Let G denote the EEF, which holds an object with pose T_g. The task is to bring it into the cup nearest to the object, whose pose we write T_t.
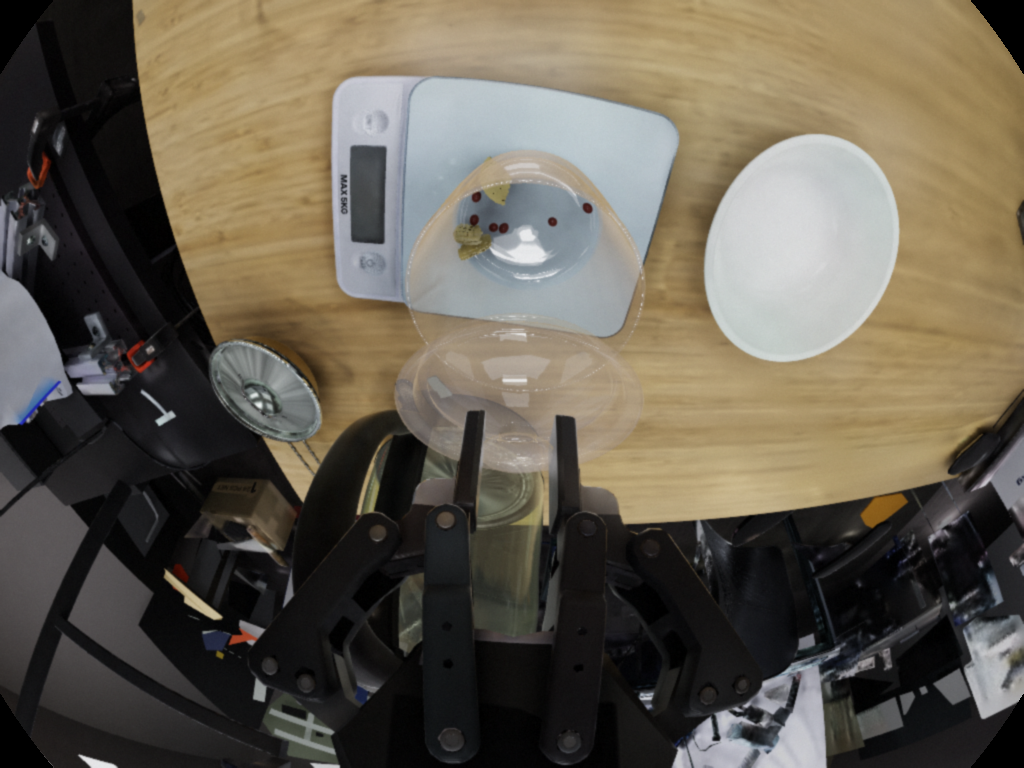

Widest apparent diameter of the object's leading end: 204 px
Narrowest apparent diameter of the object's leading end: 127 px
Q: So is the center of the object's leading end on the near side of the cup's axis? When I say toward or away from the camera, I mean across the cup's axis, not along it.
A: No
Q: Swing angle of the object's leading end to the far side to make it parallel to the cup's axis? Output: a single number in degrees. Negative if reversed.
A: 13
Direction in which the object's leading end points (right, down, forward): [0.04, -0.79, 0.61]
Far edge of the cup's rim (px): (520, 389)
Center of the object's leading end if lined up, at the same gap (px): (524, 312)
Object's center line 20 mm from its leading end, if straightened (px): (517, 424)
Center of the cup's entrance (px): (524, 299)
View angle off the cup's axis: 28°
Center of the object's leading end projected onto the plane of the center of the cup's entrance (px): (520, 373)
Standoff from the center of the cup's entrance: 9.5 mm
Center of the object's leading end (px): (519, 388)
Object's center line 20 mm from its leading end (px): (517, 432)
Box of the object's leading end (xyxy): [418, 312, 621, 439]
